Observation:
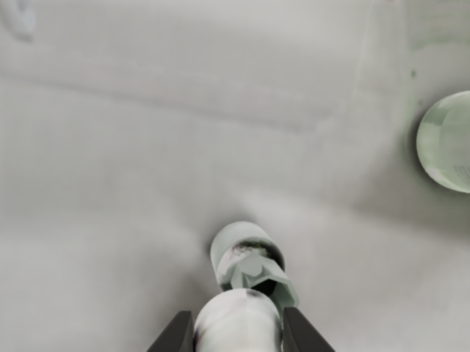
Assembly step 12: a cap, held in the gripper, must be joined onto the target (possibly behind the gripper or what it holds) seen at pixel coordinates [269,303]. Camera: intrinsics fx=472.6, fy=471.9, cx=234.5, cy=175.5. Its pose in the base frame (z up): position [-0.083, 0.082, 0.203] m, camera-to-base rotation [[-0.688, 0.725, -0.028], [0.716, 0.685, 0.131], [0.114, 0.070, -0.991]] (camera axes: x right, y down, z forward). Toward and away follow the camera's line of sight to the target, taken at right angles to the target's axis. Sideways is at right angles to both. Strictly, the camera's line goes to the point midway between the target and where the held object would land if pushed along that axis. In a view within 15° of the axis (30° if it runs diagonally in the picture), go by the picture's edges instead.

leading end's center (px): (236, 326)
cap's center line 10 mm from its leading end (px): (238, 346)
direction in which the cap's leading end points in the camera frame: [-0.02, -0.16, 0.99]
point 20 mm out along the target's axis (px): (285, 331)

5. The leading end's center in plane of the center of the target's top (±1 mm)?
no
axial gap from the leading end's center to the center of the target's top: 14.1 mm
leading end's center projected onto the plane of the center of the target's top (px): (231, 307)

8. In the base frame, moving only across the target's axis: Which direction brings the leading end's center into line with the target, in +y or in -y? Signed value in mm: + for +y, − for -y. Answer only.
+7.6

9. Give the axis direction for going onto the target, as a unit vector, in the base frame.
[0.00, 0.00, -1.00]

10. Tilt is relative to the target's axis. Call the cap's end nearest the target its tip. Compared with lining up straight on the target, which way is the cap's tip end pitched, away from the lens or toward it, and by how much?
Toward the lens, 2.7°

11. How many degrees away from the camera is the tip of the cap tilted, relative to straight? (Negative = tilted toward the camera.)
-2.7°

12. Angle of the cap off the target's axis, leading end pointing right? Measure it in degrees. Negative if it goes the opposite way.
+6.8

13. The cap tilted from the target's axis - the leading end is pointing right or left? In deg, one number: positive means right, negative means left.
+6.8

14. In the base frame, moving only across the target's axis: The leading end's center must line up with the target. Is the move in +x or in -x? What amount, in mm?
-x, 8.1 mm
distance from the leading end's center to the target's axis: 11.1 mm
